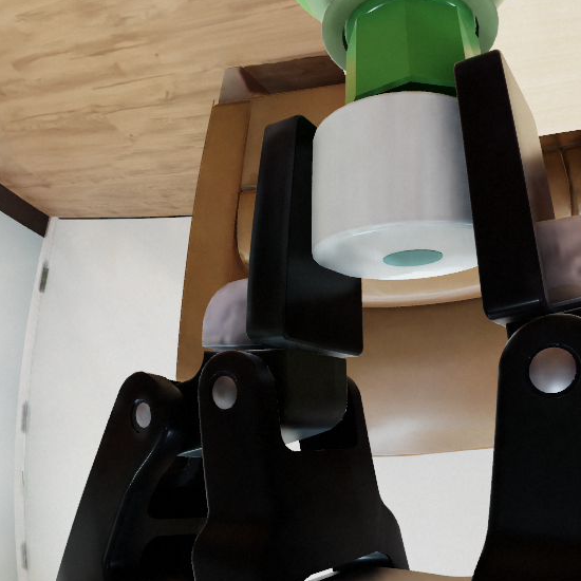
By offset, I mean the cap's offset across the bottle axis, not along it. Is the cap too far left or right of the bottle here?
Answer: left

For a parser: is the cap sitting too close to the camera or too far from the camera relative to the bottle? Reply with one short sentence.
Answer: It is too far from the camera.

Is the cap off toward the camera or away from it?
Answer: away

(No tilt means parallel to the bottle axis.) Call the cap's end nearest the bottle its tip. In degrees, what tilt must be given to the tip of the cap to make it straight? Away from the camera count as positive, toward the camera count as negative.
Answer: +2°

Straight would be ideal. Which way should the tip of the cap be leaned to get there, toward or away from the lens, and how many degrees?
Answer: Away from the lens, 2°

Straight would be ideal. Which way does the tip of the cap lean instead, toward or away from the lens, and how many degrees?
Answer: Toward the lens, 2°
